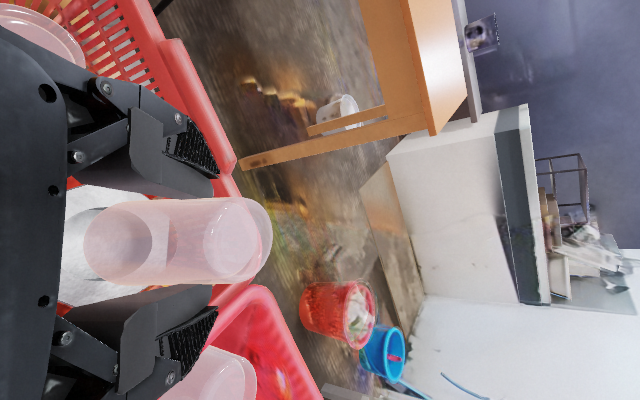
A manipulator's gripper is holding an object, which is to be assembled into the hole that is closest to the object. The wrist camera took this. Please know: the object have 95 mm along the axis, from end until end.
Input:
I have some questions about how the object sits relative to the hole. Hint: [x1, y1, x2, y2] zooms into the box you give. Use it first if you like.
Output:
[0, 10, 390, 400]
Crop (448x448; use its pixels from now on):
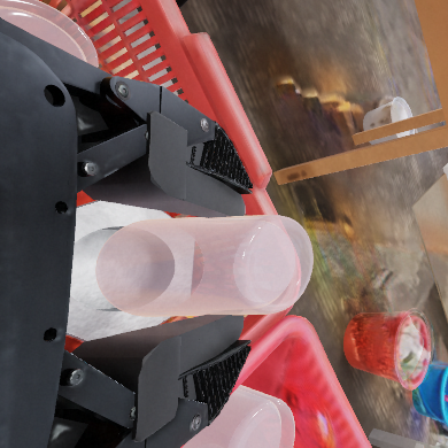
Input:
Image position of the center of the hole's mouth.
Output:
x=124, y=268
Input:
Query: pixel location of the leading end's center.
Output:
x=157, y=266
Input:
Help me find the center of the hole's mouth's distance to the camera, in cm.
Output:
29.8 cm
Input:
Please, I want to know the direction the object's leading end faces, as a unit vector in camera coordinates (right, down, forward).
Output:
[-0.90, 0.07, 0.43]
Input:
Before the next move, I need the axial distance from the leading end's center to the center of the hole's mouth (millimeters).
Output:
58
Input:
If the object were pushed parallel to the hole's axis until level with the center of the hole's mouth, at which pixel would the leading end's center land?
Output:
x=118, y=268
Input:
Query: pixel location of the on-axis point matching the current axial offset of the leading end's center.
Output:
x=163, y=267
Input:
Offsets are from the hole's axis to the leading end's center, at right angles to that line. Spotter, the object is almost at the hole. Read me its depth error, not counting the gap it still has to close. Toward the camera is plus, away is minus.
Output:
+3 mm
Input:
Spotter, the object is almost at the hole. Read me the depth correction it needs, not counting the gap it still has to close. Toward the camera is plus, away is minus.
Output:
-3 mm
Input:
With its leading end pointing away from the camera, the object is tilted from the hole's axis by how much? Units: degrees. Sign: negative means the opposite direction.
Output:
-10
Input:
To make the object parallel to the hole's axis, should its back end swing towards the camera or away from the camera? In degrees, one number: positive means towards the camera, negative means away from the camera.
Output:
10
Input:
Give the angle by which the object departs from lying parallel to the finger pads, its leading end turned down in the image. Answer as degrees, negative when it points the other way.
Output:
-1
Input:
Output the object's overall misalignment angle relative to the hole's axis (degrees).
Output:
10
